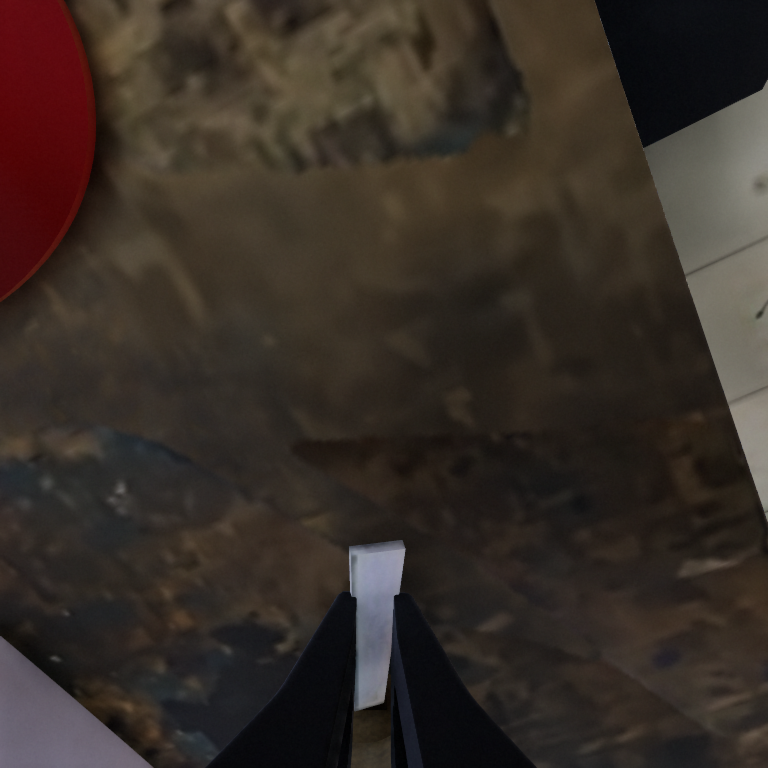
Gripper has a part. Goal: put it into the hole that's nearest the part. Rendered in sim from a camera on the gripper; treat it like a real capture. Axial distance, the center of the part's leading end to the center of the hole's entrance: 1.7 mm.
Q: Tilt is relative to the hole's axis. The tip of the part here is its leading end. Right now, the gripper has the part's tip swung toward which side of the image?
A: Left
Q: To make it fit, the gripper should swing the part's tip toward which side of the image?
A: Right
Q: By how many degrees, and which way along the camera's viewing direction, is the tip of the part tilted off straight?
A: 2° away from the camera
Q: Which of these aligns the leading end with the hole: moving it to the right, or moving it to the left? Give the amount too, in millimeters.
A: 0.4 mm left
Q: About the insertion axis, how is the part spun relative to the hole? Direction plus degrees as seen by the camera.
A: CCW 12°
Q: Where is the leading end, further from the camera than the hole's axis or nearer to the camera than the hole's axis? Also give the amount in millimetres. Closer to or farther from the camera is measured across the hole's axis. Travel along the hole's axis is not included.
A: 1.6 mm nearer
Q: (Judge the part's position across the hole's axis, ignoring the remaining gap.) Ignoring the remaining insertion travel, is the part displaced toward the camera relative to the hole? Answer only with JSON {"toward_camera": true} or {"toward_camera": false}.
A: {"toward_camera": true}
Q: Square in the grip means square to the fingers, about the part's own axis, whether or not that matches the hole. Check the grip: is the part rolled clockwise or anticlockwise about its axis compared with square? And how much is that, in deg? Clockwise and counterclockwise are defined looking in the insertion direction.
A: 11° anticlockwise
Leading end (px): [368, 704]
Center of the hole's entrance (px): [365, 703]
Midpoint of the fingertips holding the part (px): [374, 618]
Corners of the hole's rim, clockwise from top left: [344, 696], [387, 696], [387, 710], [343, 710]
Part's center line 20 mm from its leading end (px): [372, 626]
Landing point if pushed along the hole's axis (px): [368, 710]
